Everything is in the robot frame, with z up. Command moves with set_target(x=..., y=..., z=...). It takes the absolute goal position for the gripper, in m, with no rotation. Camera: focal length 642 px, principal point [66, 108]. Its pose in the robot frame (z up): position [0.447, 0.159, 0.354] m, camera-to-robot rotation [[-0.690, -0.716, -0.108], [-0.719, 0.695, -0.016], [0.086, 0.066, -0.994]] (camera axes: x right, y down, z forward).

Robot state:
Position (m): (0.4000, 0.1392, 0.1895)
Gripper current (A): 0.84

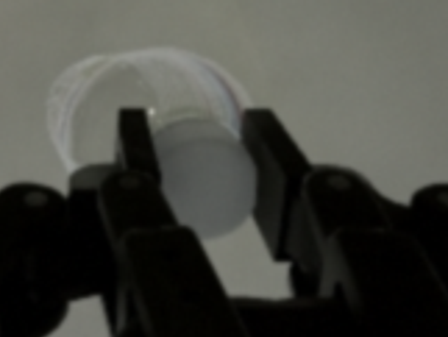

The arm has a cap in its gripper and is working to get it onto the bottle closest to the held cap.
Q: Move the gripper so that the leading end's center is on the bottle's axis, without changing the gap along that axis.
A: set_target(x=0.3987, y=0.1367, z=0.1895)
